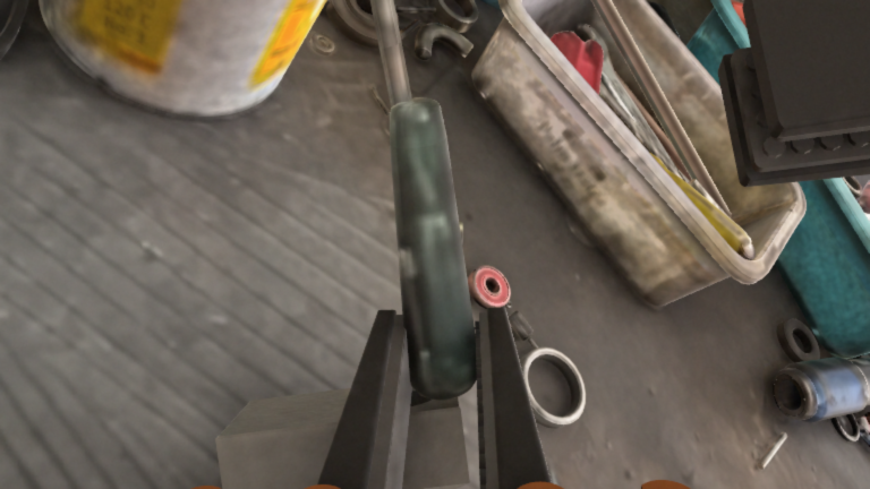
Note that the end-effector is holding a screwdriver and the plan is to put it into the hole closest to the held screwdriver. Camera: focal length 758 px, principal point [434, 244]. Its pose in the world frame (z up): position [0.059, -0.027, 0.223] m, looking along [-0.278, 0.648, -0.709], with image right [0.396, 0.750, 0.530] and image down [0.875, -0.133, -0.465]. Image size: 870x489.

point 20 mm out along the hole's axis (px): [381, 325]

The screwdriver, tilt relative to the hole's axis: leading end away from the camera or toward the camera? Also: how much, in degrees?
away, 20.3°

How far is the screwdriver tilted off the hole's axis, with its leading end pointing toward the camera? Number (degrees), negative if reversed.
-20.3
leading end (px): [446, 395]

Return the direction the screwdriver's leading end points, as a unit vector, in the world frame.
[0.73, 0.23, -0.64]

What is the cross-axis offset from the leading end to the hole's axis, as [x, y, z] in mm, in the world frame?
[-6.6, -6.2, -13.6]
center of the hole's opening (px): [391, 401]

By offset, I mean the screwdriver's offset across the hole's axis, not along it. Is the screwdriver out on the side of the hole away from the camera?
No

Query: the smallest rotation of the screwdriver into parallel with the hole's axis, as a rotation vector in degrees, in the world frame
[-6, -15, -12]
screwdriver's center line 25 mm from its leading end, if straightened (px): [434, 296]
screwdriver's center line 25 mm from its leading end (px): [434, 307]
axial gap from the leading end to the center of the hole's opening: 1.7 mm
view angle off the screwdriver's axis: 54.9°
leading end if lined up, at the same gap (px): [390, 394]
